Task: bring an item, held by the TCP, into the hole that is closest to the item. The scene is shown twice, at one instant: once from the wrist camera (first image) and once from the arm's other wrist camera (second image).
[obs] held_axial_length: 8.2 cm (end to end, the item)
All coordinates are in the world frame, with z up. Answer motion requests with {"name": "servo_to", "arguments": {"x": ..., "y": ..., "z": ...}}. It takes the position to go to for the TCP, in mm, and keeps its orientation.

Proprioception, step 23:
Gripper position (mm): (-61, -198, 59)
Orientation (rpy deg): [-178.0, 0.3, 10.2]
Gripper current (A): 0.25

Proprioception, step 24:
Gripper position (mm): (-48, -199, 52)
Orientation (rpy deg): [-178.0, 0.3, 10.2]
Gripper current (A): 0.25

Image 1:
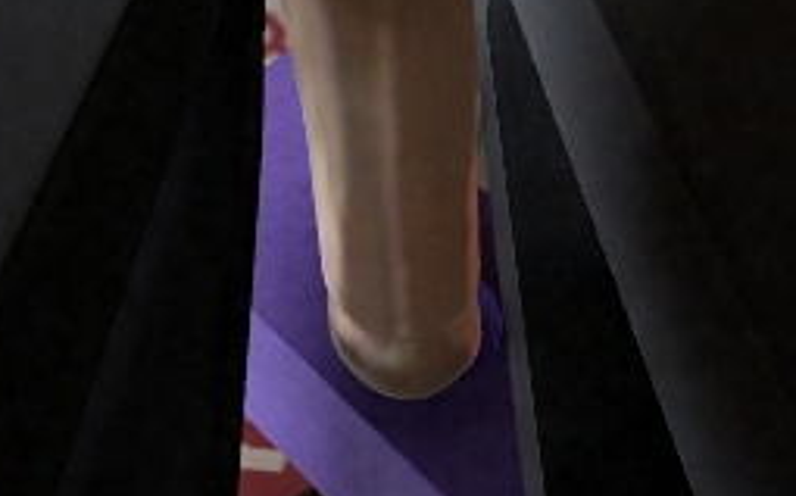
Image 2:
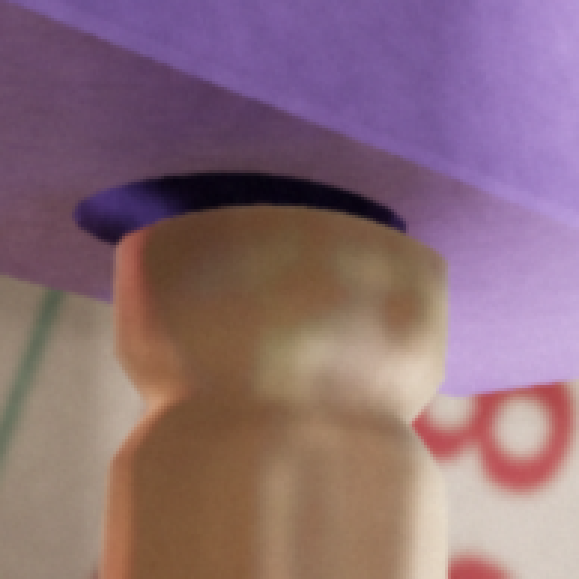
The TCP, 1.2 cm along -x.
{"name": "servo_to", "arguments": {"x": -60, "y": -199, "z": 52}}
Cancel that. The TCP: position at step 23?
(-61, -198, 59)
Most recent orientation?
[-178.0, 0.3, 10.2]
